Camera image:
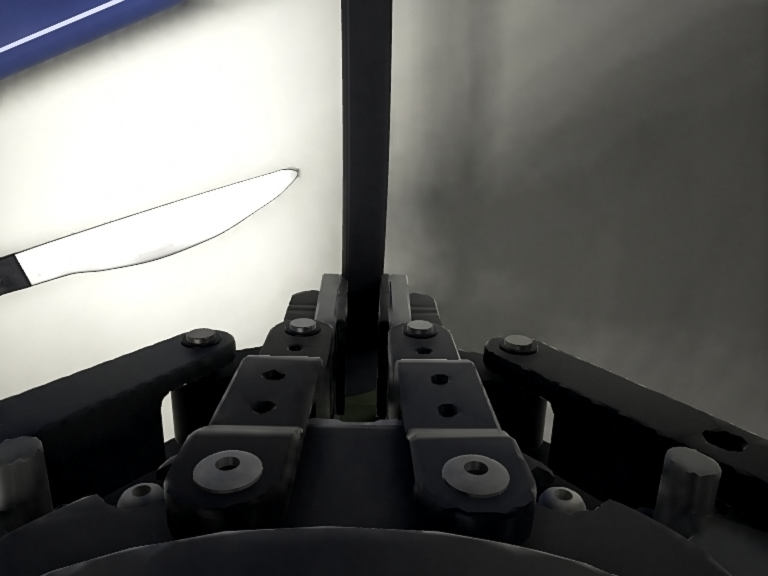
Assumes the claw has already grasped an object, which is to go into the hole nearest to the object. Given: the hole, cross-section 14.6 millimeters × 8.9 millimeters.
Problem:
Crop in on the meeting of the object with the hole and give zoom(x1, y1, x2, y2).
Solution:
zoom(270, 300, 440, 470)
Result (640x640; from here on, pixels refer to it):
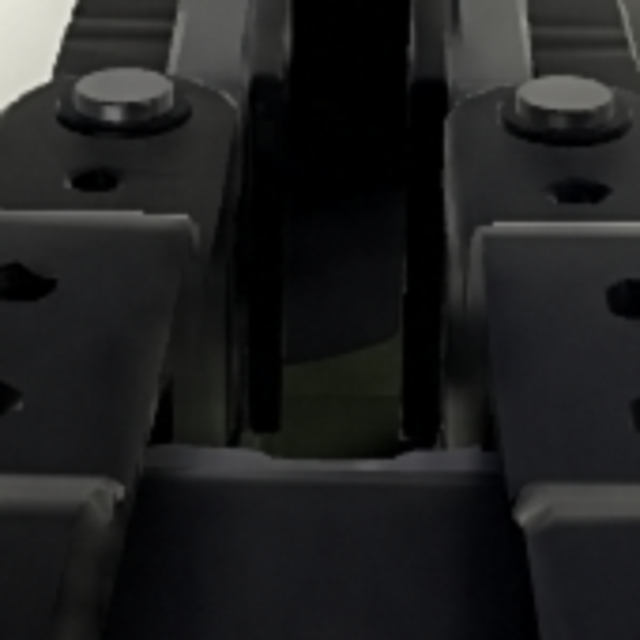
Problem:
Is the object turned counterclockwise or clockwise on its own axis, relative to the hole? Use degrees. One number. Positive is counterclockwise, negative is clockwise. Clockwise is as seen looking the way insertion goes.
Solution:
25.2
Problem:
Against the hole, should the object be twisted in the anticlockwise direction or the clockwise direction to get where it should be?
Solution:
clockwise
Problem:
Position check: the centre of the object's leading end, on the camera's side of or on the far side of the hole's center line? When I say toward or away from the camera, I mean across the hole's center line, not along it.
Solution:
far side
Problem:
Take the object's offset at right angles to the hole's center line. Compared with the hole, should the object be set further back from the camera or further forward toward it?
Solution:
Further forward
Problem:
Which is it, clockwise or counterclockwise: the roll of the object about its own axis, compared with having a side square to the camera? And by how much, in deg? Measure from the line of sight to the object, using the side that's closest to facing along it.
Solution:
25.1° counterclockwise
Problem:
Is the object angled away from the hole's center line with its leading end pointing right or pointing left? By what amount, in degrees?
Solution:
0.1° right
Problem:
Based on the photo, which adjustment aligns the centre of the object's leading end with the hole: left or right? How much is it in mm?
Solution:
2.1 mm right
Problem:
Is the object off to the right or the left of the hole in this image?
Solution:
The left
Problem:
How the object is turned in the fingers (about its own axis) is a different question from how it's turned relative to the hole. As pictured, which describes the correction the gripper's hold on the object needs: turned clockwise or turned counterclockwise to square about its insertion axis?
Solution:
It needs to be turned clockwise.
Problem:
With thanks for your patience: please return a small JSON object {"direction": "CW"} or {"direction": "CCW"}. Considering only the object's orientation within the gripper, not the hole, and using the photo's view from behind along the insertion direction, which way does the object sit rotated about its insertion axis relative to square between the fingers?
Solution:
{"direction": "CCW"}
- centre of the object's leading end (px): (331, 354)
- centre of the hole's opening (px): (359, 428)
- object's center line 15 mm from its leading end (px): (333, 169)
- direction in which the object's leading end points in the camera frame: [-0.03, 0.93, 0.36]
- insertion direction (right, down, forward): [-0.03, 0.94, 0.35]
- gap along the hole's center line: 1.6 mm
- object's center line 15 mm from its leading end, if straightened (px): (334, 168)
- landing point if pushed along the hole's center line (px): (330, 374)
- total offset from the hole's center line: 7.6 mm
